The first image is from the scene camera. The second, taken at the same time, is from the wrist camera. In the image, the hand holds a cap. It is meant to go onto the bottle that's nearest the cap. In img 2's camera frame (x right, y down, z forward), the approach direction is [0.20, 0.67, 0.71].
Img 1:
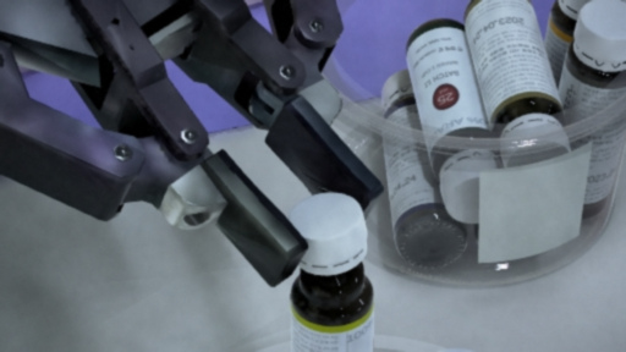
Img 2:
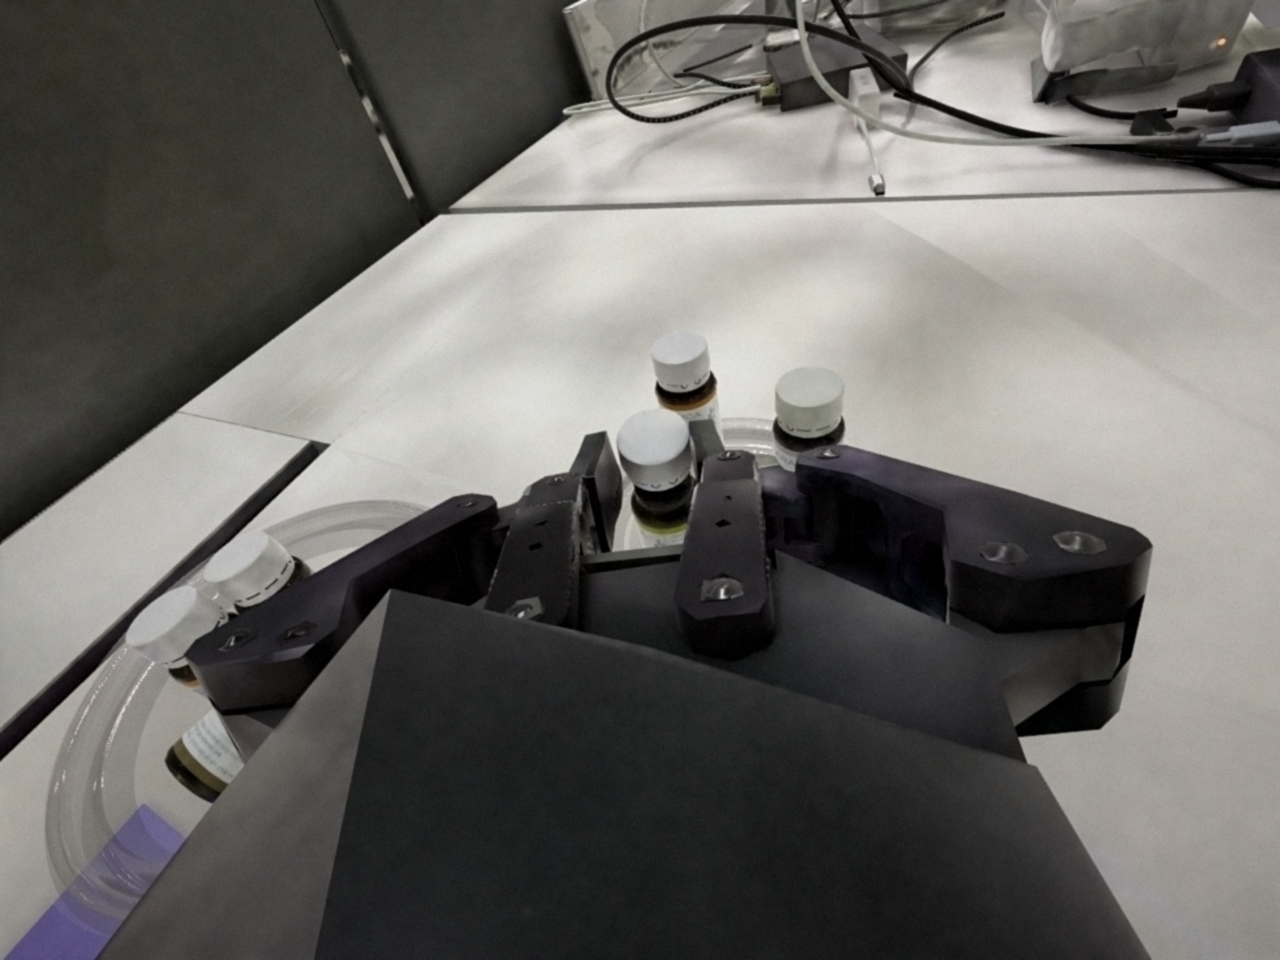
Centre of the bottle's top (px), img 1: (331, 269)
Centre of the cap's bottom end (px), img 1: (331, 252)
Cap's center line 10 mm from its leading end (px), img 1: (326, 224)
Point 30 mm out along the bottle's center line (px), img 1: (331, 191)
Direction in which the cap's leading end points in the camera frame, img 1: [0.14, 0.78, 0.60]
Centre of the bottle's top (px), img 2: (661, 477)
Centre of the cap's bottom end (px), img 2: (658, 463)
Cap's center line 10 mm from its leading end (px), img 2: (654, 442)
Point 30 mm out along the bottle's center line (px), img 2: (643, 403)
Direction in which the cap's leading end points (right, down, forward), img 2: [0.15, 0.57, 0.81]
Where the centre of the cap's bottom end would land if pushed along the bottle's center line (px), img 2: (661, 477)
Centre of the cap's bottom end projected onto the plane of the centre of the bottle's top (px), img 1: (331, 269)
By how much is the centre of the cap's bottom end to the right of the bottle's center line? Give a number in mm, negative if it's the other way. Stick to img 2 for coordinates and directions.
0.1
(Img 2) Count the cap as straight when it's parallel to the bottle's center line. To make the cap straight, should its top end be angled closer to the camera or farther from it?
It should be angled farther from the camera.
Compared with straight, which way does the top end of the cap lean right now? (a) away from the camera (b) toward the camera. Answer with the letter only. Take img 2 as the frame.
b
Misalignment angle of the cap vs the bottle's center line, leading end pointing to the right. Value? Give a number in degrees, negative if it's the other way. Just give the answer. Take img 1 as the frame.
7.8
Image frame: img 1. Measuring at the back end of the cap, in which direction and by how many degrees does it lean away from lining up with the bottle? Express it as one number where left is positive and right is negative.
+7.8°
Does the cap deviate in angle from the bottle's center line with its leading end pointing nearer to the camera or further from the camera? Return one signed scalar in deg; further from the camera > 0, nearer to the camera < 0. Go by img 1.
-4.2
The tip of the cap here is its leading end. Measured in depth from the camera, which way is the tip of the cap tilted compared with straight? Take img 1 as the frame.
Toward the camera
